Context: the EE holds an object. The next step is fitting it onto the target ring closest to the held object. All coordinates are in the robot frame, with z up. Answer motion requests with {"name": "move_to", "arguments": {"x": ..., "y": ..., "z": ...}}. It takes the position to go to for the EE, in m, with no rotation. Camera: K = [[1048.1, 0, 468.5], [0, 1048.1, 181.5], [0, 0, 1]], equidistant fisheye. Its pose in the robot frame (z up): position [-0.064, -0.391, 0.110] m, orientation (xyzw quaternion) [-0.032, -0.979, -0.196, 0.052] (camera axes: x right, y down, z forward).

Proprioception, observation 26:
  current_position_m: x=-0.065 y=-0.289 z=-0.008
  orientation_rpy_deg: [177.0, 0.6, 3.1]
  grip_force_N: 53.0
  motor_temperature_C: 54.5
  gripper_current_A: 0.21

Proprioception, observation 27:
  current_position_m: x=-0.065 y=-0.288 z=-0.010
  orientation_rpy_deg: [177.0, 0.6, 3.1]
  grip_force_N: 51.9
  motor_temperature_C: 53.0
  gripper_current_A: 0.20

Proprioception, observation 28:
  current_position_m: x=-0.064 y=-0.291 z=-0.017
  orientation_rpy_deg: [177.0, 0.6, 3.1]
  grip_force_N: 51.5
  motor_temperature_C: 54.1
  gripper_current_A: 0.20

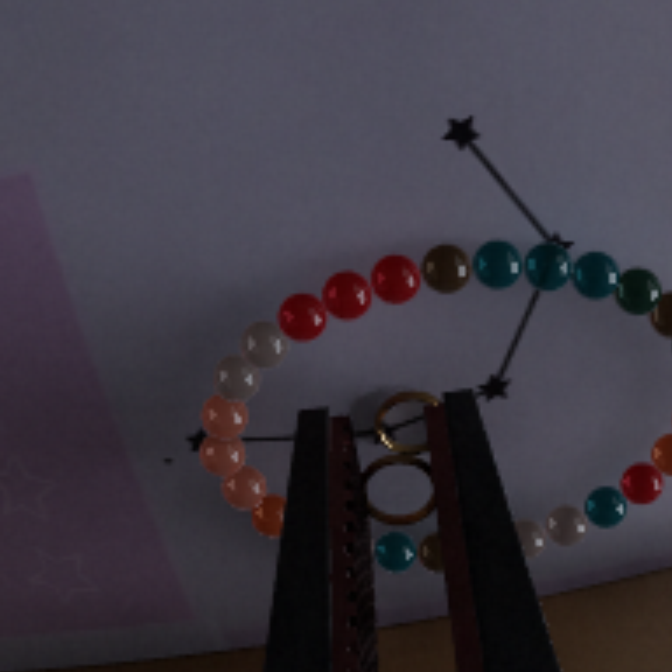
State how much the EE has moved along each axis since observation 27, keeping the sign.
x=0.001 y=-0.003 z=-0.007
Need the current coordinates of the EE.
x=-0.064 y=-0.291 z=-0.017
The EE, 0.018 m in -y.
{"name": "move_to", "arguments": {"x": -0.064, "y": -0.309, "z": -0.017}}
